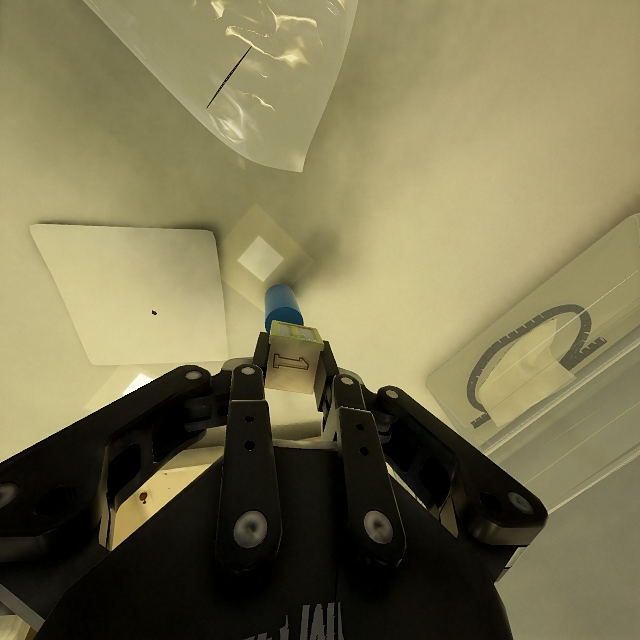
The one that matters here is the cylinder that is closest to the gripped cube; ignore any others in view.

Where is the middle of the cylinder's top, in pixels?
(284, 325)
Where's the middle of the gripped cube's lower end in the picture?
(290, 346)
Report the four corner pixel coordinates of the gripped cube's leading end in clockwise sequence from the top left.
(272, 319), (317, 327), (307, 371), (263, 364)
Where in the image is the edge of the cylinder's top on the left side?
(265, 328)
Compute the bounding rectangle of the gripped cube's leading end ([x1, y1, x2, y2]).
[263, 319, 317, 371]
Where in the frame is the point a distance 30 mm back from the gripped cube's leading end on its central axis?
(293, 365)
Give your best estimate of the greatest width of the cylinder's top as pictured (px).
39 px
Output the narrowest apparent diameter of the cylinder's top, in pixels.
34 px
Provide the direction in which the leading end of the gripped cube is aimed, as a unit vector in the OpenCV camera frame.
[-0.15, -0.24, 0.96]
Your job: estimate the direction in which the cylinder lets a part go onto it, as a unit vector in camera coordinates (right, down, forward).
[-0.20, -0.41, 0.89]
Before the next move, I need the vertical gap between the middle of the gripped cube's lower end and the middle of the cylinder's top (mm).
28 mm
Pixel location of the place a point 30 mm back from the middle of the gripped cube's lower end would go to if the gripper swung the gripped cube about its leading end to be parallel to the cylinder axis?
(296, 374)
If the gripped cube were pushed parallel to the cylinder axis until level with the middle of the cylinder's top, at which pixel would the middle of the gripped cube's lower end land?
(287, 327)
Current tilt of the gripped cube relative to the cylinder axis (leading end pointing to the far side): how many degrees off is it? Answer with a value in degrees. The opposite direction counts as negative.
11
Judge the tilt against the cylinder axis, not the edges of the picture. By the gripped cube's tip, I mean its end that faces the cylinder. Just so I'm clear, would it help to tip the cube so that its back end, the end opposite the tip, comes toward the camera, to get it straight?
No
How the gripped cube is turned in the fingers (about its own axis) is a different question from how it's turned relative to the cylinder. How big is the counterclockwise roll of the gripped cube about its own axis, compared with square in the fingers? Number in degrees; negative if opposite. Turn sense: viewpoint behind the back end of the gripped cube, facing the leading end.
-2
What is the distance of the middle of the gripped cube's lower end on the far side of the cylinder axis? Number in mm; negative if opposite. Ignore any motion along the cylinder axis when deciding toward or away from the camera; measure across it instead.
2
